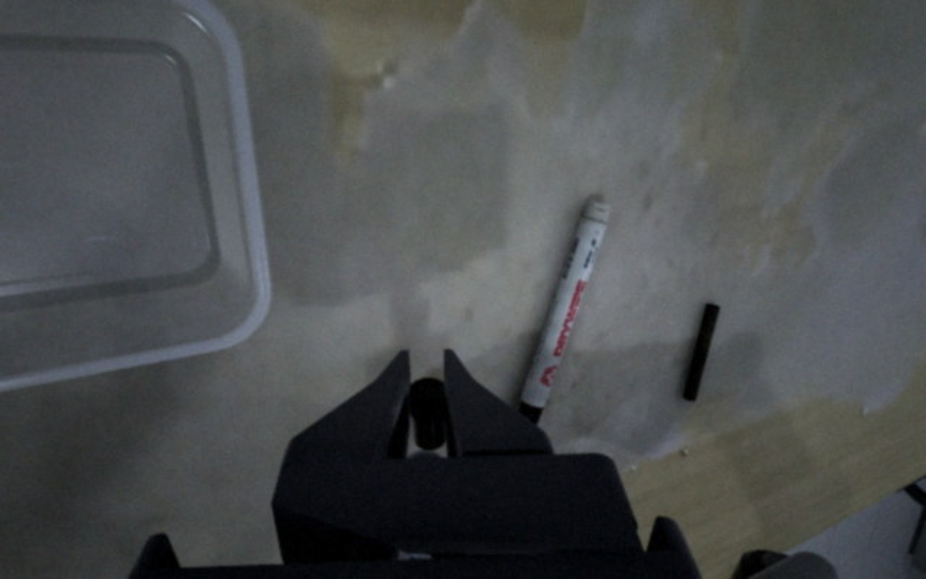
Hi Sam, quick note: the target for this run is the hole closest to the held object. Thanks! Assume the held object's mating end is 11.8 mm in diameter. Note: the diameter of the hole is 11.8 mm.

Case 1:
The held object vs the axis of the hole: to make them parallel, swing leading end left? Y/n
yes
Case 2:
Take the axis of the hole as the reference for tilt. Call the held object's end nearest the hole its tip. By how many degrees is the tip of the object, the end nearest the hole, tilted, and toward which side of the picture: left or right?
8° to the right
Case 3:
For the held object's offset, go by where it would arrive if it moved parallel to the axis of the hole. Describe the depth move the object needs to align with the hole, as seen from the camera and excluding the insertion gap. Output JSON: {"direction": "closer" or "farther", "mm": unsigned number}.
{"direction": "farther", "mm": 1.7}
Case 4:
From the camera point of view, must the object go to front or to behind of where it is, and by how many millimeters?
To behind, 1.7 mm
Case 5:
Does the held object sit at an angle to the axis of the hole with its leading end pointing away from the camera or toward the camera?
away
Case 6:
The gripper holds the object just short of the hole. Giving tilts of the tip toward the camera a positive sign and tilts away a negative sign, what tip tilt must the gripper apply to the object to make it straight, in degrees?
+14°
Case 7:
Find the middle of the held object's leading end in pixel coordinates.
(430, 439)
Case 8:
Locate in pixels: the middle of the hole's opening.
(426, 460)
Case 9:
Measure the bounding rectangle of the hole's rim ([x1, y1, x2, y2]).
[410, 451, 442, 469]
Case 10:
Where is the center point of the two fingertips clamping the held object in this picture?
(426, 363)
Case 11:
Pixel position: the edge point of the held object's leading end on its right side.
(446, 440)
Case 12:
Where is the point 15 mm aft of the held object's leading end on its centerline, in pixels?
(428, 407)
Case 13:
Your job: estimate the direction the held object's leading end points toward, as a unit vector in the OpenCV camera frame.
[0.01, 0.88, 0.48]
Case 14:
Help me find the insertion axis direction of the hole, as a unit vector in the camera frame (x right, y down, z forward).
[-0.14, 0.96, 0.26]
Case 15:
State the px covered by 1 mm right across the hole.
2.7
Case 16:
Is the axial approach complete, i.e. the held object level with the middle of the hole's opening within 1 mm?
no
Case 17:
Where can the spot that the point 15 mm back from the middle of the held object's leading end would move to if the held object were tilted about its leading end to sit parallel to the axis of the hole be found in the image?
(435, 402)
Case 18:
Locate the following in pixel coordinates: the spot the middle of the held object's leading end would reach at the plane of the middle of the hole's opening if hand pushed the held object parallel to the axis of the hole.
(426, 462)
